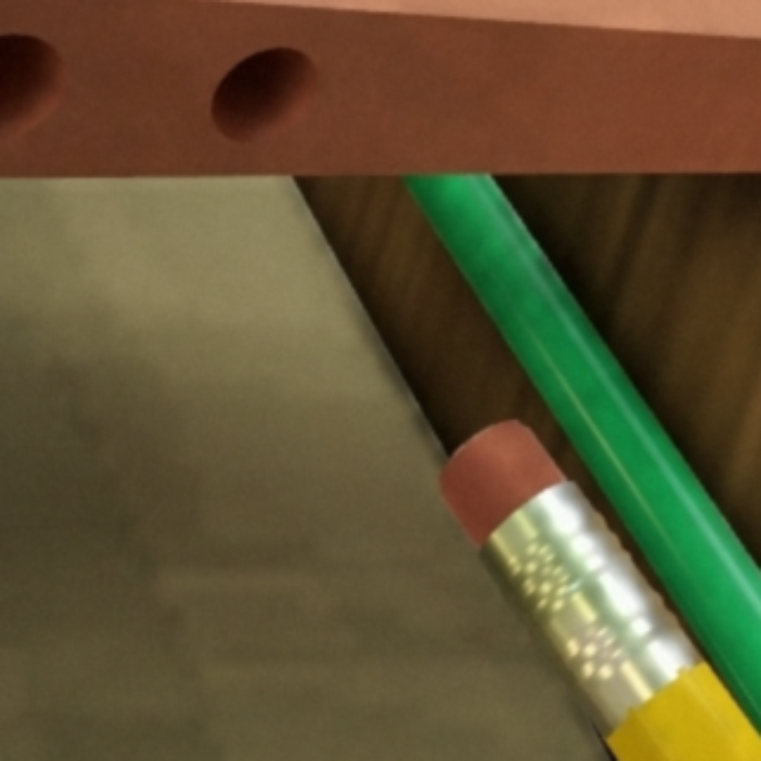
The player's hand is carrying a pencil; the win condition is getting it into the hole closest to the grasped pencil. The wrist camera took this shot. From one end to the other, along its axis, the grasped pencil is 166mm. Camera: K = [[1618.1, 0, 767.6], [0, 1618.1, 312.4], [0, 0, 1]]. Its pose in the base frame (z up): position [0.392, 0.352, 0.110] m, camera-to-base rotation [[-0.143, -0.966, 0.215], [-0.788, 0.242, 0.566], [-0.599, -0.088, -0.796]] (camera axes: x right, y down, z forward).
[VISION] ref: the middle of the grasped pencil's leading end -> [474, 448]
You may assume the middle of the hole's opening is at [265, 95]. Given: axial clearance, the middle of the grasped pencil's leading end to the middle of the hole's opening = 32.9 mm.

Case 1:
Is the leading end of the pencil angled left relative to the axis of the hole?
Yes

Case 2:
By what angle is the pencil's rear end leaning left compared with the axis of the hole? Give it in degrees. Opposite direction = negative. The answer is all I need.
-5

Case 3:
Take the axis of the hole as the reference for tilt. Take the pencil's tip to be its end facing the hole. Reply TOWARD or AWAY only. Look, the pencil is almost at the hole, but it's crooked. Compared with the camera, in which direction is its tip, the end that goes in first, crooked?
TOWARD

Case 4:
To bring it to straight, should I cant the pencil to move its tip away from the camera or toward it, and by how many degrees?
Tip away from the camera, 12°

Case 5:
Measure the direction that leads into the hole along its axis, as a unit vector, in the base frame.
[0.86, 0.50, 0.00]

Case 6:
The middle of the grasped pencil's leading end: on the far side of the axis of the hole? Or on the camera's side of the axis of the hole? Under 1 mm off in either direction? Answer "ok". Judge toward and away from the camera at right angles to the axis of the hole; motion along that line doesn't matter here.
ok

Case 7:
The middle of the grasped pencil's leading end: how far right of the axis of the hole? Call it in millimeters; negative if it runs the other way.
0.3
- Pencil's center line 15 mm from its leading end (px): [620, 650]
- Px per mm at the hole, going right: 14.7
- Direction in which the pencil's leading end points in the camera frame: [-0.60, -0.75, 0.26]
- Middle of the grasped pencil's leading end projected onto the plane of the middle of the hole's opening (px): [269, 92]
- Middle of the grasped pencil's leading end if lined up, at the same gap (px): [470, 452]
